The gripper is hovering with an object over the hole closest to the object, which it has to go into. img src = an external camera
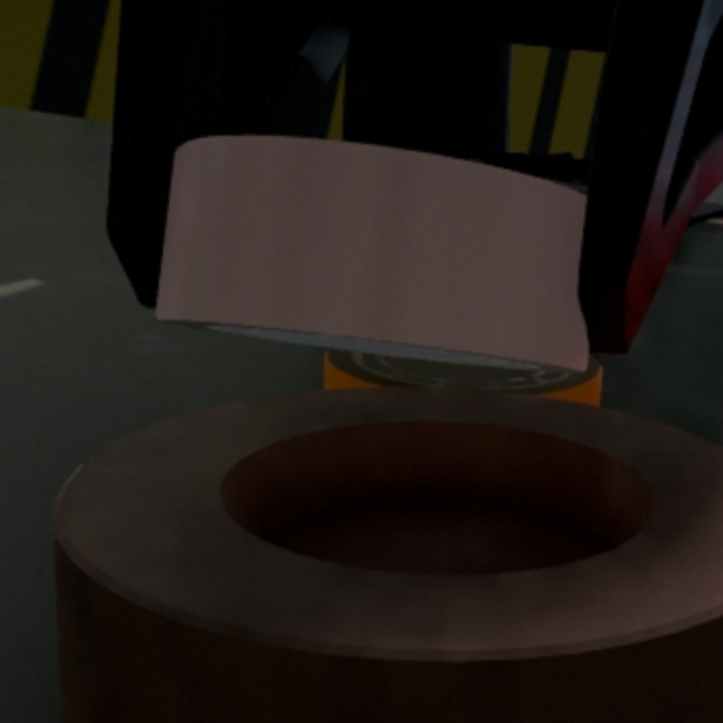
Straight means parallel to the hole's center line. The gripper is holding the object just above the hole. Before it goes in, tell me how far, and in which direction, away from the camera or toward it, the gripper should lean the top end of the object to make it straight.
17 degrees, toward the camera

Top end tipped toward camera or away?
away

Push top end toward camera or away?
toward

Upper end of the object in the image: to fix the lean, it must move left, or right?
left

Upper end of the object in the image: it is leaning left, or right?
right

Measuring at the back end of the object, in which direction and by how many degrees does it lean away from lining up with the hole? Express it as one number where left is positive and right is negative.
-5°

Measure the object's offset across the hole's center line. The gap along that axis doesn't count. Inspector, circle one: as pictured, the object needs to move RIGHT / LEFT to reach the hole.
Right

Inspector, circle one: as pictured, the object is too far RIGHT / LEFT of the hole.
Left

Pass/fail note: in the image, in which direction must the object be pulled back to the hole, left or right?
Right

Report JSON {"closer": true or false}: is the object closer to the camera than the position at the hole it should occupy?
{"closer": false}

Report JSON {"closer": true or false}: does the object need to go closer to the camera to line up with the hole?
{"closer": true}
